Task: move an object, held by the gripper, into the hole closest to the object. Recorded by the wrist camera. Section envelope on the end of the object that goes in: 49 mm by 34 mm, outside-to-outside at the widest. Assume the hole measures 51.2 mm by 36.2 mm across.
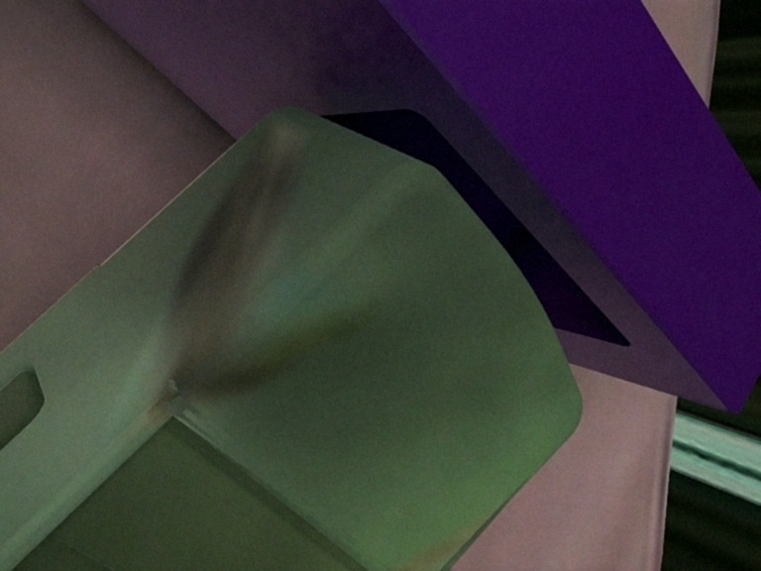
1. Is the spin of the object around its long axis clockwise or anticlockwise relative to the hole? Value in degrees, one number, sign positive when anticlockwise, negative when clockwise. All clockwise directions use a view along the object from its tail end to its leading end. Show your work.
Across its leading end, its midline runs from (390, 145) to (508, 324)
Matched to the hole, that would run from (380, 142) to (518, 330)
So it's rolled about 8° clockwise
Answer: -8
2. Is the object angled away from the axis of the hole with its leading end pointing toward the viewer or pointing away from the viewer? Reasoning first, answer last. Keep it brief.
If it were straight, the object would be seen about 72° from end-on
It's seen about 76° from end-on
Its tail end leans 76 - 72 = 4° away from the viewer, so its leading end points toward the viewer
Answer: toward
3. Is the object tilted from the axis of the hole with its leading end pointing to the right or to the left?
right
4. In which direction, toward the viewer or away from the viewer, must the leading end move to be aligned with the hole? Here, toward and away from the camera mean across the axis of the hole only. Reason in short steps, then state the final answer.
Leading end at (455, 244), hole at (454, 232)
Gap along the axis ≈ 5.0 mm
Pushed straight in, it lands at (475, 214)
Its miss has a component of 26.6 px toward the viewer
Scale that way ≈ 2.38 px/mm
Offset = 26.6 / 2.38 = 11.2 mm
Answer: away
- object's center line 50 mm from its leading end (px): (172, 522)
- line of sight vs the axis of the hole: 72 deg
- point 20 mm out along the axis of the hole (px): (380, 344)
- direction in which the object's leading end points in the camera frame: [0.71, -0.69, 0.13]
